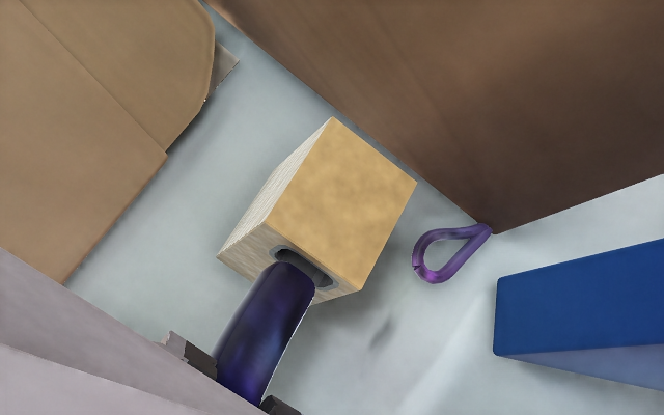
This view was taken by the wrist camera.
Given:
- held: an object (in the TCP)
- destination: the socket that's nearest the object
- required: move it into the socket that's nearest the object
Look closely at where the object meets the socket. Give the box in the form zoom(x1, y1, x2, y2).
zoom(180, 190, 400, 410)
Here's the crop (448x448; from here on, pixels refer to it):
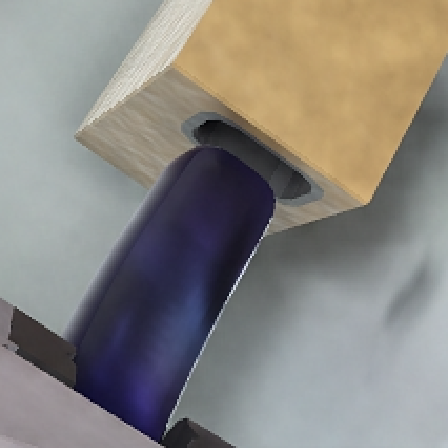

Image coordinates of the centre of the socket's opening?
(251, 160)

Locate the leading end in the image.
(233, 166)

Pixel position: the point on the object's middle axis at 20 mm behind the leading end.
(168, 280)

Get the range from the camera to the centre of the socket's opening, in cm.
19.1 cm

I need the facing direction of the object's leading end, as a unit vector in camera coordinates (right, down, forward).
[0.43, -0.75, 0.50]

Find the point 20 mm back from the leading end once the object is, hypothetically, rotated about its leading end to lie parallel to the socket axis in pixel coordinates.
(165, 281)

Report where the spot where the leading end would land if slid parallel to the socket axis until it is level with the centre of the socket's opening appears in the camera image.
(240, 154)

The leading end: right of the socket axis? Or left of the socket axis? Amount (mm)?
2 mm left

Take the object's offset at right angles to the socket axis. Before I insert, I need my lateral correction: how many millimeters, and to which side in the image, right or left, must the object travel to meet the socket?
2 mm, right

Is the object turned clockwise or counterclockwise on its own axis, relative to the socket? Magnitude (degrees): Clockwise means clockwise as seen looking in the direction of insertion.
0.8° clockwise

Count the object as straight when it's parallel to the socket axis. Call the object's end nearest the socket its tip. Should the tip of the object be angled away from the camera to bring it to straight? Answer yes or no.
no
